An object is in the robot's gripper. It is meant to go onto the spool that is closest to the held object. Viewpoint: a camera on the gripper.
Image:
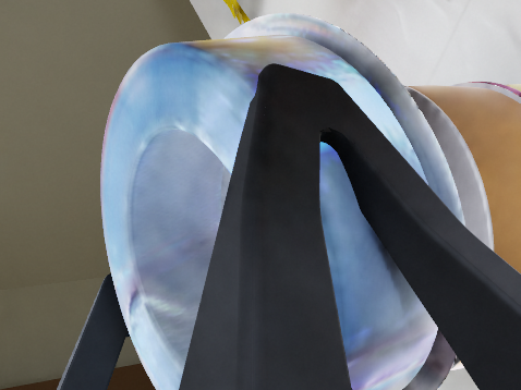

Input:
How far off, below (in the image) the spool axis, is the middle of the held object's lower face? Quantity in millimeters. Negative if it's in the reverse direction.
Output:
-3.8
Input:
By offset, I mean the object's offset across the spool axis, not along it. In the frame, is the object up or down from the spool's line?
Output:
It's up from the line in the frame.
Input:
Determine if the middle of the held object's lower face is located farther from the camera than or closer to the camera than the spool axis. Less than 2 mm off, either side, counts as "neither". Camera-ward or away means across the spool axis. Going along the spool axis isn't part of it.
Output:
neither
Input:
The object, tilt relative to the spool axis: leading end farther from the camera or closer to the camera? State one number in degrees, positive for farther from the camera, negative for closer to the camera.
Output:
14
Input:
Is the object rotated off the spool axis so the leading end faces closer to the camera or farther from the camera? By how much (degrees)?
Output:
Farther, 14 degrees
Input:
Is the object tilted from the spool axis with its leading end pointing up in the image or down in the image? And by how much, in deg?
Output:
Up, 8 degrees
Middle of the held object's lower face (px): (293, 223)
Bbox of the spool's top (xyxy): [306, 82, 489, 382]
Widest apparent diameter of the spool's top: 302 px
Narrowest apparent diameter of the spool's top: 179 px
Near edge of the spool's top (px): (488, 220)
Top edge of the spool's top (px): (359, 86)
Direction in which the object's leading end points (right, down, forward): [0.78, -0.17, 0.60]
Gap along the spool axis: 21.8 mm
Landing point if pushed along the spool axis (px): (375, 214)
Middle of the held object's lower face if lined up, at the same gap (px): (295, 240)
